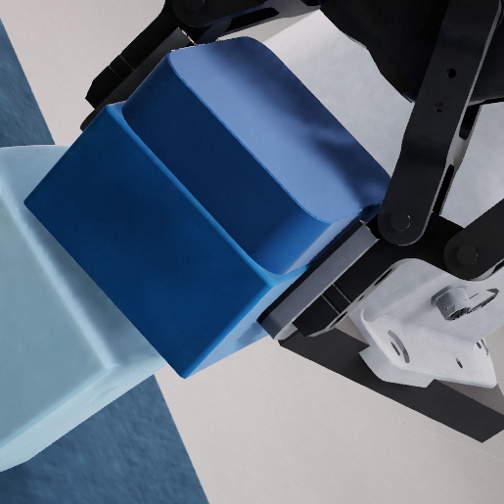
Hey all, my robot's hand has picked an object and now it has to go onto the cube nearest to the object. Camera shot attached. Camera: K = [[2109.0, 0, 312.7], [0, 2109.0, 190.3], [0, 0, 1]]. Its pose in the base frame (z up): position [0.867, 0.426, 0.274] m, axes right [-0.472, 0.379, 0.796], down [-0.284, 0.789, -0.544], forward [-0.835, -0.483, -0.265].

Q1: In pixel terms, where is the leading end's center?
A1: (156, 268)

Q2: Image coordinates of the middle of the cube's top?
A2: (97, 245)

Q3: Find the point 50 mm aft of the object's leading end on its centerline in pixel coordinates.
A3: (273, 139)

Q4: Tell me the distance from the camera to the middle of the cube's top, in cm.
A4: 57.2 cm

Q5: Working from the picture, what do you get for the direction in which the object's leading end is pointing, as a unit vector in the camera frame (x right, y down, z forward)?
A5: [-0.63, 0.68, 0.37]

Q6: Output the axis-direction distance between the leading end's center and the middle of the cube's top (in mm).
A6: 11.7 mm

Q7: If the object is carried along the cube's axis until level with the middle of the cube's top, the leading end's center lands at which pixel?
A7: (122, 291)

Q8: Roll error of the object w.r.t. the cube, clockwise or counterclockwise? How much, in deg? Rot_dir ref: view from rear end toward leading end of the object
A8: Counterclockwise, 2°

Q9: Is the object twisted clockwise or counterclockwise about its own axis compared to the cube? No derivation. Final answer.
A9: Counterclockwise

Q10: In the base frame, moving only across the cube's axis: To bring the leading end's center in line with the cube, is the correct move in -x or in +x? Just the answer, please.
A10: +x

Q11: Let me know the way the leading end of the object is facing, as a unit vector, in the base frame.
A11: [-0.21, 0.12, -0.97]

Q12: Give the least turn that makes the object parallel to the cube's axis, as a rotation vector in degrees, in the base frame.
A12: [-7, -12, 0]

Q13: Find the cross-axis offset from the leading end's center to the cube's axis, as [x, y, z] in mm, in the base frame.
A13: [3.5, -14.3, 0.0]

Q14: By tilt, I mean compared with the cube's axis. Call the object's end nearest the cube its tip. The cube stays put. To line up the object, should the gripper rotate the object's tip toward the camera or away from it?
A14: Rotate the tip 7° toward the camera.

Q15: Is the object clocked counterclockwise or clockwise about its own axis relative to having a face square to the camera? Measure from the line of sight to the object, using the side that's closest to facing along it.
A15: Clockwise

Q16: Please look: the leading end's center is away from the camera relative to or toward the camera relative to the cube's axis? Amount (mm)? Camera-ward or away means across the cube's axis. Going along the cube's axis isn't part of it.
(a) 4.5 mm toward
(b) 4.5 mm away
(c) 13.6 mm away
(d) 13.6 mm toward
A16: a

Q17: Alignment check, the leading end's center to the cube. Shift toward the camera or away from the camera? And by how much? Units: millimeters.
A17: Away, 4.5 mm

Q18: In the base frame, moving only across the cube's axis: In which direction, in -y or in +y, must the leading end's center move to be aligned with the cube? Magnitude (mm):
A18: -y, 14.3 mm

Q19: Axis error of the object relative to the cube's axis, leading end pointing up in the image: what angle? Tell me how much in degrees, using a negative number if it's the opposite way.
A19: -12

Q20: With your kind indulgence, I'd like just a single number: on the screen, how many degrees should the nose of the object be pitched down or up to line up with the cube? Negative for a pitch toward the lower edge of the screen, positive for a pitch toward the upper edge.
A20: +12°
